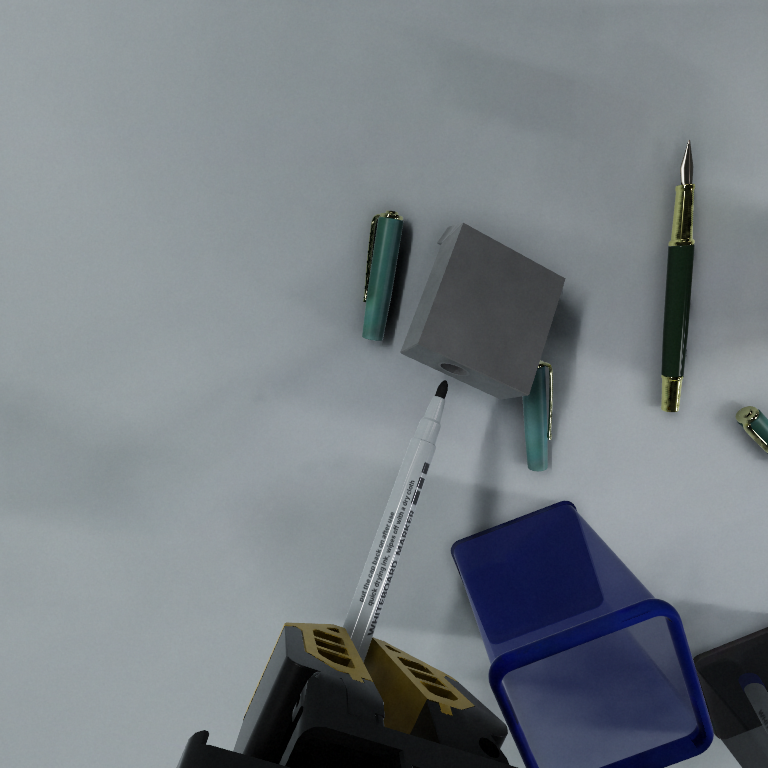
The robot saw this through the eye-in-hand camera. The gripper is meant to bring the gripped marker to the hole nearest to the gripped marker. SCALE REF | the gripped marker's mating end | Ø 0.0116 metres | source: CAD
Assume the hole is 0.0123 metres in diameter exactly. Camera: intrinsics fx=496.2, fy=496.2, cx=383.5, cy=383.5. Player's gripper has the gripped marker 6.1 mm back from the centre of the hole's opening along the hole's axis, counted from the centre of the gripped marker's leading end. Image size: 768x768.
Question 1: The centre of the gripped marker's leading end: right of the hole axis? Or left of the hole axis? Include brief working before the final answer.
Leading end at (445, 380), hole at (453, 369)
Gap along the axis ≈ 6.1 mm
Pushed straight in, it lands at (450, 368)
Its miss has a component of 3.9 px left
Scale that way ≈ 2.27 px/mm
Offset = 3.9 / 2.27 = 1.7 mm
Answer: Left

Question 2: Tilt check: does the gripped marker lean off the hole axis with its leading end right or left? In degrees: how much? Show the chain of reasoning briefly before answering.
Leading end at (445, 380)
50 mm back along its center line: (407, 489)
If it were straight, that would be at (407, 489)
The difference has a component of 0.4 px right
At about 2.41 px/mm, that's 0.4 / 2.41 = 0.2 mm
Its rear end leans asin(0.2 / 50) = 0° that way
Answer: 0 deg
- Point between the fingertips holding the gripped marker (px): (350, 645)
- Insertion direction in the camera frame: [0.35, -0.91, 0.21]
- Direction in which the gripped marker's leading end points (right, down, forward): [0.35, -0.91, 0.23]
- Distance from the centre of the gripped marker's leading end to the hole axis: 1.7 mm
